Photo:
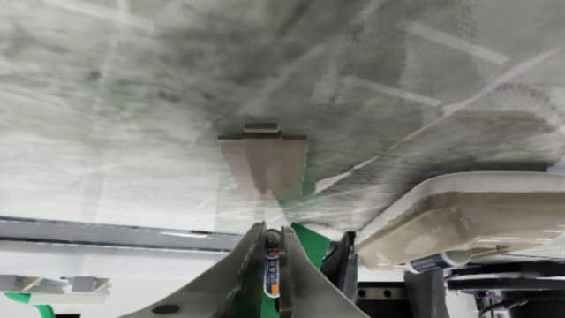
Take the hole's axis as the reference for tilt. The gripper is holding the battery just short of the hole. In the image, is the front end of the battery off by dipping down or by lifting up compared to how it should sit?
down
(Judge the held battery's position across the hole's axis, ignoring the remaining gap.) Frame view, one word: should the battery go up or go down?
down
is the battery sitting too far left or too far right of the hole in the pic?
too far left
